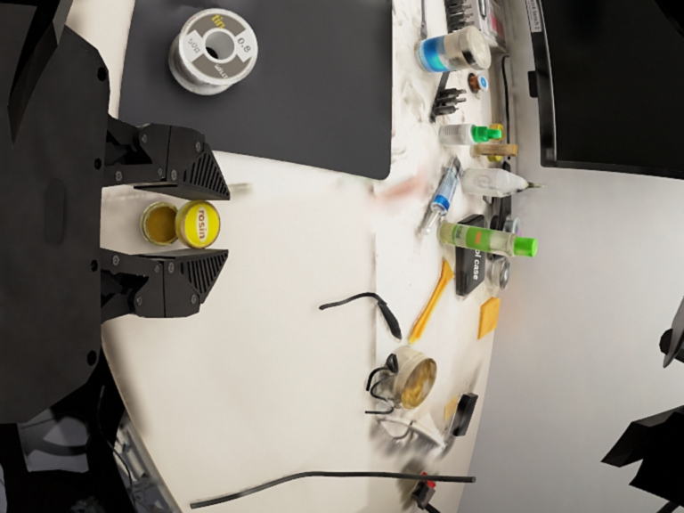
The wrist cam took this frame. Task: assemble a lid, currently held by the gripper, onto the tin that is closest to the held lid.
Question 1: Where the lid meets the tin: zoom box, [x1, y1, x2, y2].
[130, 170, 250, 290]
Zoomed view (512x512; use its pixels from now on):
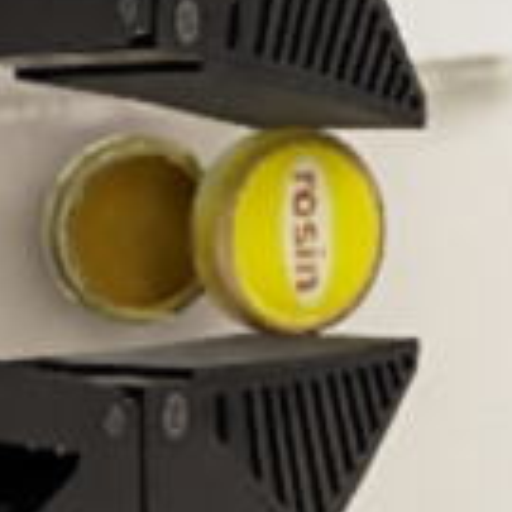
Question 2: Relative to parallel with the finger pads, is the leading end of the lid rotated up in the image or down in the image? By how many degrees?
0 degrees
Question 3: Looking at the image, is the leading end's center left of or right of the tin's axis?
right
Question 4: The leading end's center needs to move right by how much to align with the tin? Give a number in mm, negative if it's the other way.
-16
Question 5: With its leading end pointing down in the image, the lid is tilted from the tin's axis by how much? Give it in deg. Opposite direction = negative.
3
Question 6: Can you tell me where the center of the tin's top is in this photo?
(147,233)
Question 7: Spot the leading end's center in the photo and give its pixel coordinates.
(277,231)
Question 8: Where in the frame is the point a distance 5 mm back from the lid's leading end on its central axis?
(295,231)
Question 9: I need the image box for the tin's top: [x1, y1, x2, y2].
[64, 146, 228, 320]
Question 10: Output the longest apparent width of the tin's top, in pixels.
175 px
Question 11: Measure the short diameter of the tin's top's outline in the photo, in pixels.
161 px
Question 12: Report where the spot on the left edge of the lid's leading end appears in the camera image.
(190,242)
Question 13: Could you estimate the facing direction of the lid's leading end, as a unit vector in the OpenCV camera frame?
[-0.83, -0.07, 0.56]
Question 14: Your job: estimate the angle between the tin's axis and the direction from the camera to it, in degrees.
13 degrees
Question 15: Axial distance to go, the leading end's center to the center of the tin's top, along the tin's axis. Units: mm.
Unclear from nearly end-on: probably 0 to 24 mm. A side view would help.
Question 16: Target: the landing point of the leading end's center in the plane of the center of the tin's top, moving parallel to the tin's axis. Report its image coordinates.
(241,222)
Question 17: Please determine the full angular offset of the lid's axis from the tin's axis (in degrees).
15 degrees
